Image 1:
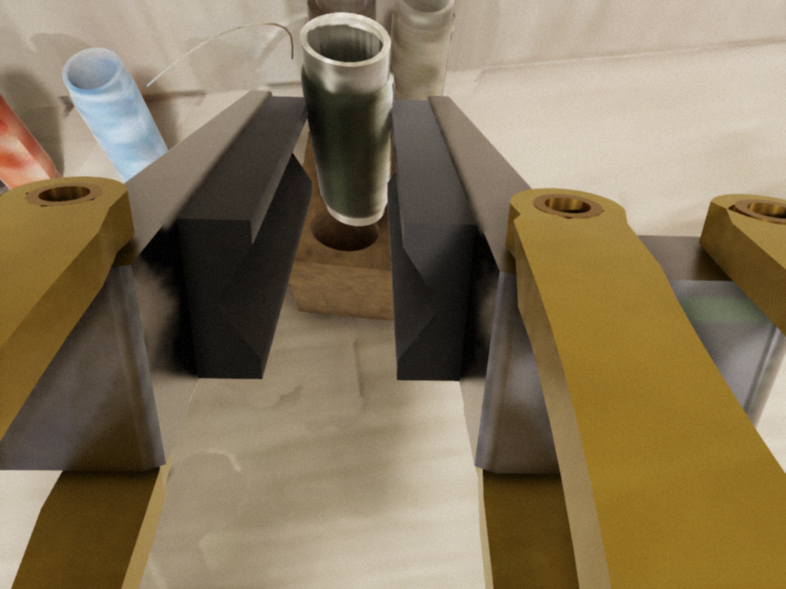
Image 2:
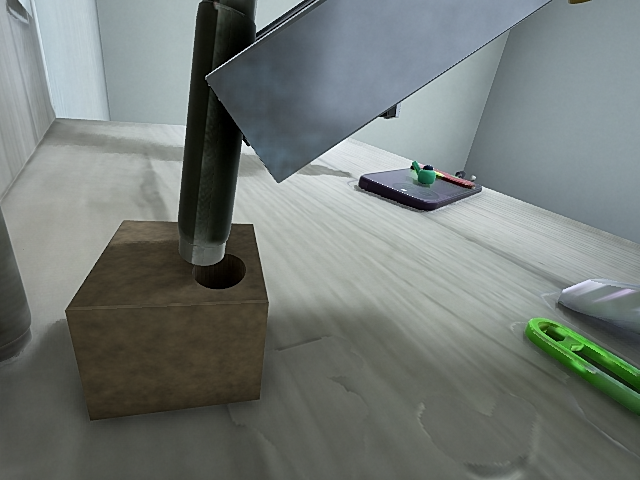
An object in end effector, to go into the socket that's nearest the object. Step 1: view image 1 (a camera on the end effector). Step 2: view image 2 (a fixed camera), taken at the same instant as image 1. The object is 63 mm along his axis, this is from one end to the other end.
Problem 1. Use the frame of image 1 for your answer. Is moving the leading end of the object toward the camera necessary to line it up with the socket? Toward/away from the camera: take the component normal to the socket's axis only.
yes
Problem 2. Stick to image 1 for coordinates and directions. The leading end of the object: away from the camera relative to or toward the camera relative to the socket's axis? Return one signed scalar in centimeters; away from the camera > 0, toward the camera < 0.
0.4
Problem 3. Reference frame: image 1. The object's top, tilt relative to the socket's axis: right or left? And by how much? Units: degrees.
left, 1°
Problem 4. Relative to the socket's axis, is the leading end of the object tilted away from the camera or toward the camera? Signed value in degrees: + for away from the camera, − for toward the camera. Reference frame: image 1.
6
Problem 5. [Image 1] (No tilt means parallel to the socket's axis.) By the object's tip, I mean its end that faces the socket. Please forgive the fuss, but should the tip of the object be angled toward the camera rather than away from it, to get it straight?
Yes
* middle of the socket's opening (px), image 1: x=344, y=228
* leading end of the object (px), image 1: x=355, y=205
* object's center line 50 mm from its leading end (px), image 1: x=347, y=87
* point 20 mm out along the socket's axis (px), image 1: x=341, y=185
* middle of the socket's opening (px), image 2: x=219, y=269
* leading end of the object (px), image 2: x=202, y=251
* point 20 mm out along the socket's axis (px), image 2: x=221, y=198
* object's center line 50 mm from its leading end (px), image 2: x=227, y=38
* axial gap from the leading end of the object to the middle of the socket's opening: 0.4 cm
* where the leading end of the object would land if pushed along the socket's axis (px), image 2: x=202, y=265
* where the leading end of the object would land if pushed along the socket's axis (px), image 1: x=356, y=214
